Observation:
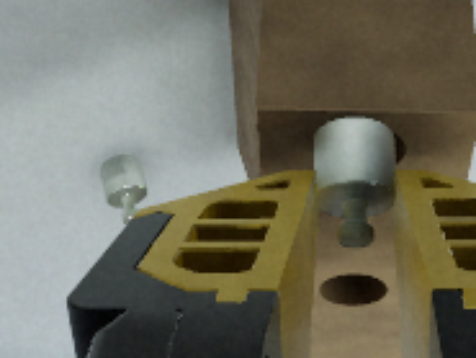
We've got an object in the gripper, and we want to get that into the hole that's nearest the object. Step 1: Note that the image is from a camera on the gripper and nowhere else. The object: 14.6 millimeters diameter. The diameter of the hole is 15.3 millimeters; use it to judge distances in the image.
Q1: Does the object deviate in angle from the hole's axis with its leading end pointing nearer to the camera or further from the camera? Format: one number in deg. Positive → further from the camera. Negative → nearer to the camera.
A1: -4
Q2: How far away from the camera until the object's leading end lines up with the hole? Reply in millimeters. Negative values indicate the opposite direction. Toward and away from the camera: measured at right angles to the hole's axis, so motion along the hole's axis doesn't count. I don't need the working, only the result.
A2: 5.5
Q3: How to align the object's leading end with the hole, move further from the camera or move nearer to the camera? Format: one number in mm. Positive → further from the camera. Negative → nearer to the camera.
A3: 5.5
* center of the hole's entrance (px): (364, 150)
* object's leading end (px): (354, 136)
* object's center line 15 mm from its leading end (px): (355, 211)
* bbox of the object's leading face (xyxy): [313, 115, 394, 156]
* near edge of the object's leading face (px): (353, 115)
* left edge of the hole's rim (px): (323, 150)
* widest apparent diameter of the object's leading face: 80 px
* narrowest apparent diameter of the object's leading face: 41 px
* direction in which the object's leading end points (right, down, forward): [-0.02, -0.82, 0.57]
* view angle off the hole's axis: 56 degrees
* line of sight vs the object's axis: 60 degrees
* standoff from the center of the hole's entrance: 0.7 mm
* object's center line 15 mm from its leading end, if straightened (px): (354, 208)
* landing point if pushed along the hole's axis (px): (354, 133)
